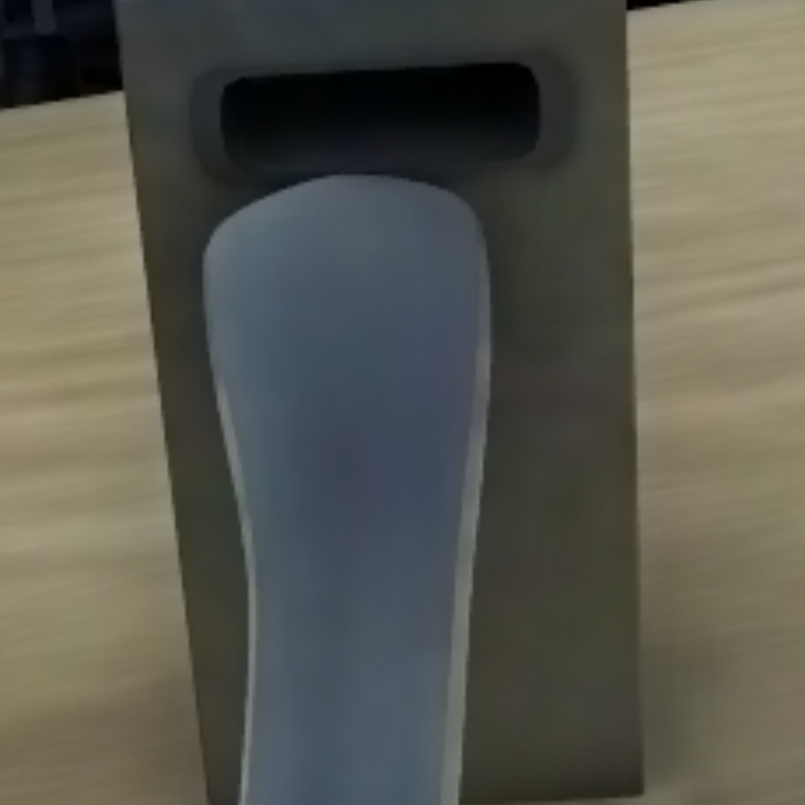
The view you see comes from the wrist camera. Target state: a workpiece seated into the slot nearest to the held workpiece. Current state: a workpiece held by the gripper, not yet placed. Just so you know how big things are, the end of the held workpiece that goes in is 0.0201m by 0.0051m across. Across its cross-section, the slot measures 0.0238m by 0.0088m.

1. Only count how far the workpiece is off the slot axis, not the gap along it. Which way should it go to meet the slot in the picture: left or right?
Right

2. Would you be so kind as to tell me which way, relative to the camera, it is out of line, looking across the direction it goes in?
Away from the camera

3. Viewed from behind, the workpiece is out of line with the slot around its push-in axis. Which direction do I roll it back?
Clockwise

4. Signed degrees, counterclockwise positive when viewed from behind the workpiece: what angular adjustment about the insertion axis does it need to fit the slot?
-2.2

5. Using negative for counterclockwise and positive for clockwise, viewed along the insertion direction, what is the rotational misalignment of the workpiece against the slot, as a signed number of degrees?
-2.2°
